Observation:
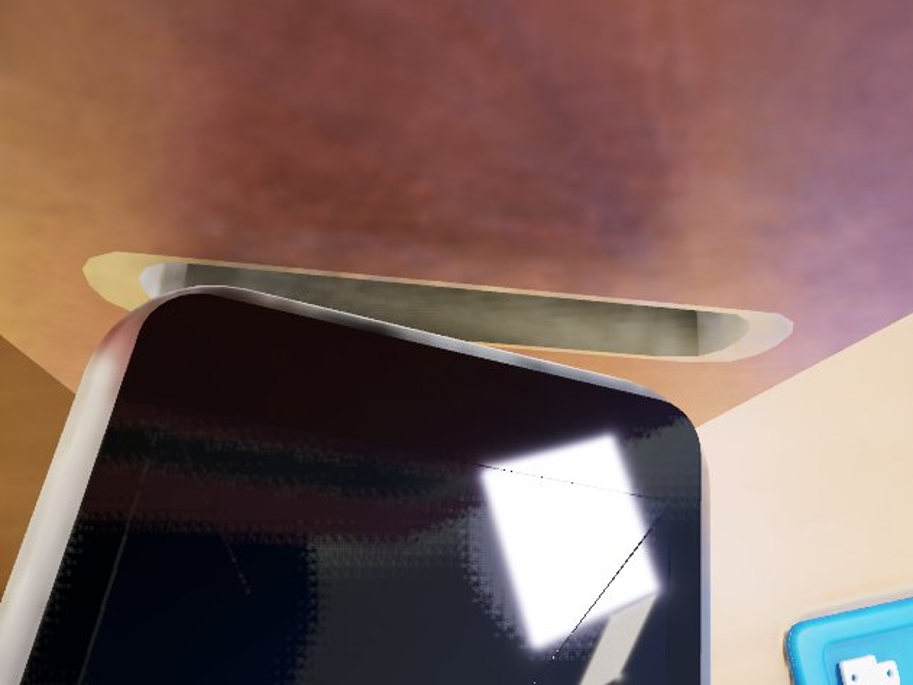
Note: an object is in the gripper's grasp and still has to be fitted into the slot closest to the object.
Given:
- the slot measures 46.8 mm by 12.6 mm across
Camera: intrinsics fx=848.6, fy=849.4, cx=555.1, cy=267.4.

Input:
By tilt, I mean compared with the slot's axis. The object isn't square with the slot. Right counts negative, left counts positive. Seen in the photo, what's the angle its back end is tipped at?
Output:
4°
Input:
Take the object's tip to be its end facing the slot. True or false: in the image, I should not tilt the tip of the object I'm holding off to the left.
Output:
False
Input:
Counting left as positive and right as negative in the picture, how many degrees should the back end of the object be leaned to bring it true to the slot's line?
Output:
-4°
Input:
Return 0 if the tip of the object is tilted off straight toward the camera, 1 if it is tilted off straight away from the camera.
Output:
1
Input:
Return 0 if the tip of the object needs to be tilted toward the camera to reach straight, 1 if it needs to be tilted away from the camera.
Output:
0
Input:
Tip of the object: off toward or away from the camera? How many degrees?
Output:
Away, 5°
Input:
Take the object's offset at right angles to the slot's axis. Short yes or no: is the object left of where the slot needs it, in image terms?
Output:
Yes
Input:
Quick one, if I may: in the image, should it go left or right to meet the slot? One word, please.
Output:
right
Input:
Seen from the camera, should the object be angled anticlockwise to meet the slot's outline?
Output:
Yes
